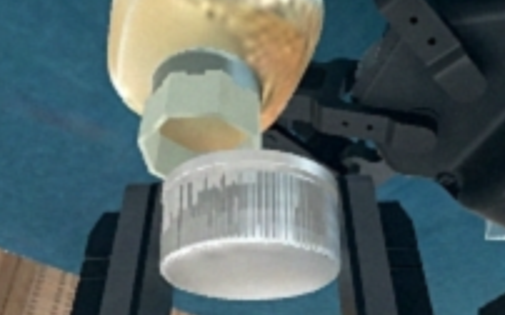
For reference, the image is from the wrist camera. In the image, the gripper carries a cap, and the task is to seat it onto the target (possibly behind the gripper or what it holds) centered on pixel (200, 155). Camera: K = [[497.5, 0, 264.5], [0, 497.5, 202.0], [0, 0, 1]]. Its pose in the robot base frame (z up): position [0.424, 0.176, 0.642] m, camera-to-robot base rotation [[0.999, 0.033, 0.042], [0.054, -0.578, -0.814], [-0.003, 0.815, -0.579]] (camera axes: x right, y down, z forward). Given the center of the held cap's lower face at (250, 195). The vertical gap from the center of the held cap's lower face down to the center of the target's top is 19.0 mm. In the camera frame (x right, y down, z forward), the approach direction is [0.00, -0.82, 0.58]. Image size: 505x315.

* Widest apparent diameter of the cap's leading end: 176 px
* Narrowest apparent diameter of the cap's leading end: 82 px
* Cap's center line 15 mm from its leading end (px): (250, 262)
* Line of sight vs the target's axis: 50 deg
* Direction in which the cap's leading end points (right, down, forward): [-0.01, -0.89, 0.45]
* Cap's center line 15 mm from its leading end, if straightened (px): (249, 257)
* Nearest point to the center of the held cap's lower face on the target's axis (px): (194, 219)
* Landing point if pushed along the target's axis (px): (252, 129)
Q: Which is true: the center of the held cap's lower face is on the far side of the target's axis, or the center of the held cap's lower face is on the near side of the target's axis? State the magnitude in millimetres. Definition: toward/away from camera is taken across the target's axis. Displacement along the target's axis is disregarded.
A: Near side, 10.6 mm
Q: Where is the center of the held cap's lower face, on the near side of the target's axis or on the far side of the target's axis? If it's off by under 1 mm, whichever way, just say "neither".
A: Near side
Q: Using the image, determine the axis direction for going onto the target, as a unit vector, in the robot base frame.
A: [0.00, 0.00, -1.00]
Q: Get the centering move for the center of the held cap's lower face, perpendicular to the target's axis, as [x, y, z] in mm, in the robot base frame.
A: [-12.6, -9.9, 0.0]
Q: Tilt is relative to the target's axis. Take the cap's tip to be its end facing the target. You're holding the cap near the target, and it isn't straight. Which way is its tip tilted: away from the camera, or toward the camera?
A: toward
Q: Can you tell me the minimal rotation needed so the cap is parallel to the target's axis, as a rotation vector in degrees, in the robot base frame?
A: [-9, -1, 0]
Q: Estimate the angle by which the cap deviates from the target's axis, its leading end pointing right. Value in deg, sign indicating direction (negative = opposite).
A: -2
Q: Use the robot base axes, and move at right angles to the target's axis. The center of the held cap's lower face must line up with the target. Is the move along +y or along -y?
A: -y
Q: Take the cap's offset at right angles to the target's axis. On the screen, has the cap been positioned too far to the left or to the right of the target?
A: It has been positioned too far to the right.
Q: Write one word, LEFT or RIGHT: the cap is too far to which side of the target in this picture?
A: RIGHT
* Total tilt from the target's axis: 9 deg
